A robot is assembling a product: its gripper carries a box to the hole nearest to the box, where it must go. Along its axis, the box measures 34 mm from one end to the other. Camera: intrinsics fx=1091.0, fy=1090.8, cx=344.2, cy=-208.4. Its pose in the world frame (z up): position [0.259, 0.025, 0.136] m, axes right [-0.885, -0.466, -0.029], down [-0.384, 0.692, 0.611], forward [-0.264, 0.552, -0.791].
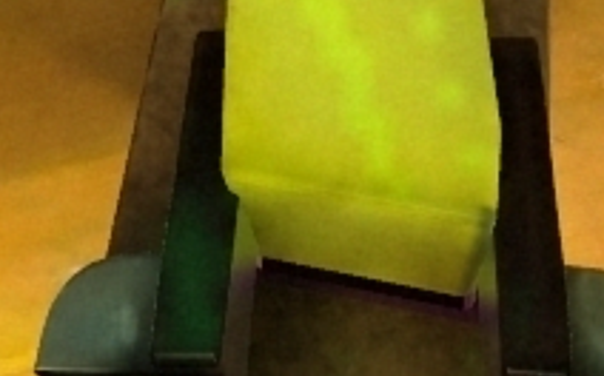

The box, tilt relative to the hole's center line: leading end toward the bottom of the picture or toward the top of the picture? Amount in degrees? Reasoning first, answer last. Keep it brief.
Leading end at (356, 166)
30 mm back along its center line: (353, 82)
If it were straight, that would be at (357, 100)
The difference has a component of 18.7 px toward the top of the picture
At about 8.96 px/mm, that's 18.7 / 8.96 = 2.1 mm
Its tail end leans asin(2.1 / 30) = 4° that way, so its leading end points toward the bottom of the picture
Answer: Down, 4 degrees
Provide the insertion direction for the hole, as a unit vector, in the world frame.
[-0.43, 0.83, -0.35]
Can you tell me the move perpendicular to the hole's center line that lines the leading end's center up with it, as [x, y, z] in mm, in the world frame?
[-0.5, -0.4, -0.3]
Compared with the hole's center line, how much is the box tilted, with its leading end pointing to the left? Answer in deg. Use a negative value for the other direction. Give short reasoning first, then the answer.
Leading end at (356, 166)
30 mm back along its center line: (353, 82)
If it were straight, that would be at (357, 100)
The difference has a component of 3.8 px to the left
At about 9.03 px/mm, that's 3.8 / 9.03 = 0.4 mm
Its tail end leans asin(0.4 / 30) = 1° that way, so its leading end points to the right
Answer: -1
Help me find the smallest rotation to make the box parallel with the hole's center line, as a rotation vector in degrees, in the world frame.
[-3, -2, -1]
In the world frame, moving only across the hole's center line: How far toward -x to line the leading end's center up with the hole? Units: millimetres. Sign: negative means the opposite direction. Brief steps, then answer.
Move to the right ≈ 0.6 mm, along [-0.88, -0.47, -0.03]
Move toward the bottom of the picture ≈ -0.3 mm, along [-0.19, 0.29, 0.94]
x: 0.6 × -0.88 + -0.3 × -0.19 = -0.5 mm
Answer: +0.5
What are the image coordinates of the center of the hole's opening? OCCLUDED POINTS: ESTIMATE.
(360, 176)
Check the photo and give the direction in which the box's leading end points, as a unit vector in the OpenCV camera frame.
[0.02, 0.59, 0.81]
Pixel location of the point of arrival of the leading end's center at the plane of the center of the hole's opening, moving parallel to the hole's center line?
(356, 178)
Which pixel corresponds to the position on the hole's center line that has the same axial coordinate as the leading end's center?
(360, 163)
